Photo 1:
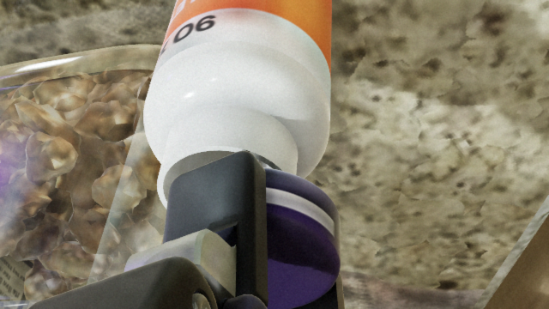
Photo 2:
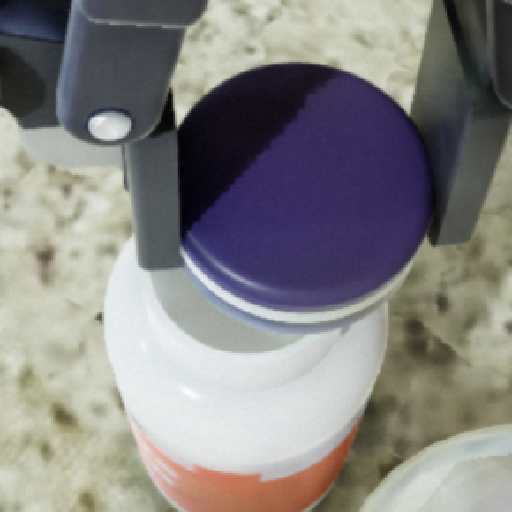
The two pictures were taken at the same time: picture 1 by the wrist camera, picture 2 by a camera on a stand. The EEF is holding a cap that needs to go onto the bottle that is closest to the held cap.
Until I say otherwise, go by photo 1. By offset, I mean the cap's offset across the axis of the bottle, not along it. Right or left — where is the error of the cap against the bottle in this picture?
Right
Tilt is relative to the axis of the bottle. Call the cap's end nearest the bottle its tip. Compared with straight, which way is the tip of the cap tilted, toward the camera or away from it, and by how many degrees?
Toward the camera, 2°
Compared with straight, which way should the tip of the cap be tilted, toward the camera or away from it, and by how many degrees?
Away from the camera, 2°
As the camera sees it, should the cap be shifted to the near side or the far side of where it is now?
the near side
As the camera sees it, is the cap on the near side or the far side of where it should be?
the far side
